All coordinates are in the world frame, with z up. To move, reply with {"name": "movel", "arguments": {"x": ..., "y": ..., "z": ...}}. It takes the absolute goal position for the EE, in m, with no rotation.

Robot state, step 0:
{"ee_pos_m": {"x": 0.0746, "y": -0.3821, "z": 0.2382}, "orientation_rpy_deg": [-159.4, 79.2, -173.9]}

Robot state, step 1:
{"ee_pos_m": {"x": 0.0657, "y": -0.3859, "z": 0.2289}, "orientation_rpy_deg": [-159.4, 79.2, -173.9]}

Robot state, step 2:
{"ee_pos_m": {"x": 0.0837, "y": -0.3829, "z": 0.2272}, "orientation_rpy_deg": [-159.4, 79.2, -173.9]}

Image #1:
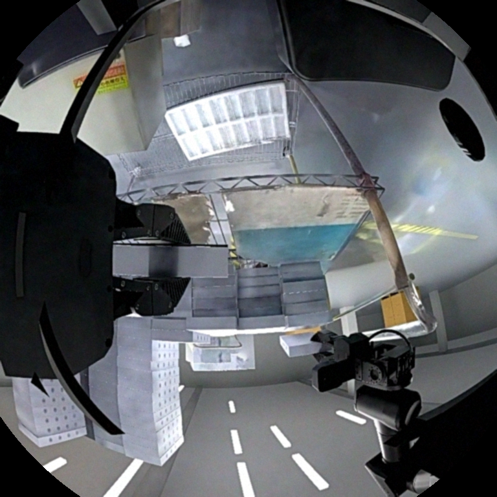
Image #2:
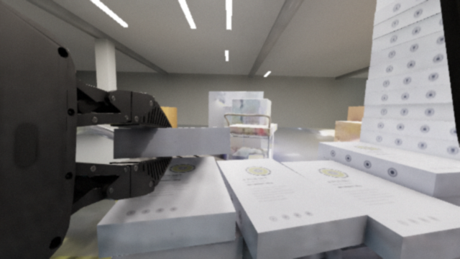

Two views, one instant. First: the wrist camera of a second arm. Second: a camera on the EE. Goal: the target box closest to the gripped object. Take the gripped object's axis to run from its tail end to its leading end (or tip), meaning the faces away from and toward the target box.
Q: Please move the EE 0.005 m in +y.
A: {"name": "movel", "arguments": {"x": 0.0837, "y": -0.3779, "z": 0.2272}}
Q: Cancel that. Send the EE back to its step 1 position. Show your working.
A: Now at {"x": 0.0837, "y": -0.3829, "z": 0.2272}
Move by {"x": -0.0180, "y": -0.0030, "z": 0.0017}
x: 0.0837 - 0.0180 = 0.0657
y: -0.3829 - 0.0030 = -0.3859
z: 0.2272 + 0.0017 = 0.2289
Answer: {"name": "movel", "arguments": {"x": 0.0657, "y": -0.3859, "z": 0.2289}}
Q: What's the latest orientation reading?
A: [-159.4, 79.2, -173.9]
